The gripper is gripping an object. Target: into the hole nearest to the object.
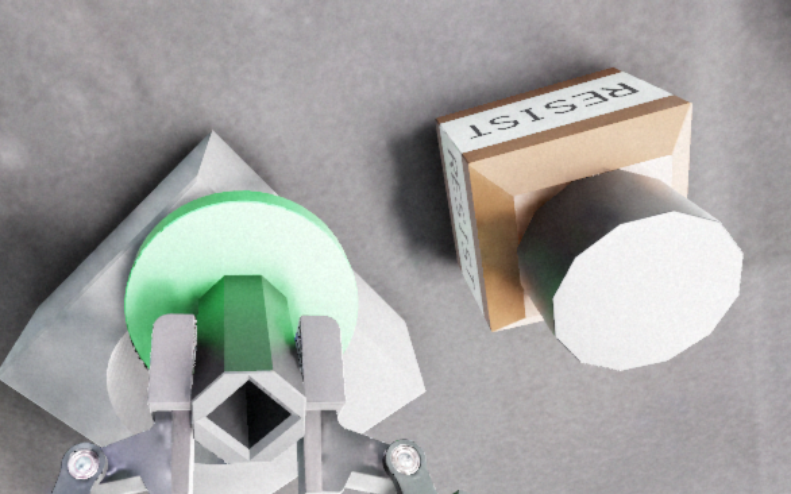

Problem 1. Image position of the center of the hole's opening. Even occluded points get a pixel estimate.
(209, 391)

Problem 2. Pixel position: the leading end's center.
(242, 298)

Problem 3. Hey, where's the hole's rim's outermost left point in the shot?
(106, 377)

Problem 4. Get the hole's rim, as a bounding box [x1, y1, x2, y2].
[107, 303, 311, 464]

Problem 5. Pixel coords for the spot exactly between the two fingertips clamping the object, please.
(246, 342)

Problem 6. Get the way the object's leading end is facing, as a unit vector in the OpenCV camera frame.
[-0.08, -0.48, 0.87]

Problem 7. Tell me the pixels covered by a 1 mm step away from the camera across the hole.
2.8

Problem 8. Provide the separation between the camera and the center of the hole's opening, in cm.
17.6 cm

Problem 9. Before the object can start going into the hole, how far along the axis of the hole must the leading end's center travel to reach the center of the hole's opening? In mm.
4.0 mm

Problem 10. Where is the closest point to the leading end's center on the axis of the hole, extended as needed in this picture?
(208, 400)

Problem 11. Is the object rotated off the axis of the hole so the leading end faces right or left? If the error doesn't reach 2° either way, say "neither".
Left

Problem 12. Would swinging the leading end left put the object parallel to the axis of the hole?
No

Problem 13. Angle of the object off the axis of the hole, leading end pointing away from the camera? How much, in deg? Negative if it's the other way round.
+4.7

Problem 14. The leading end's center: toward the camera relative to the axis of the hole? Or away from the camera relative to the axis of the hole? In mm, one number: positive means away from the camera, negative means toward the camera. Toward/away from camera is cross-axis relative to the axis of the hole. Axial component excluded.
-33.1

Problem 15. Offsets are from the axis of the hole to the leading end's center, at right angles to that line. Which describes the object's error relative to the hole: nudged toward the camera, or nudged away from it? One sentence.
It's nudged toward the camera.
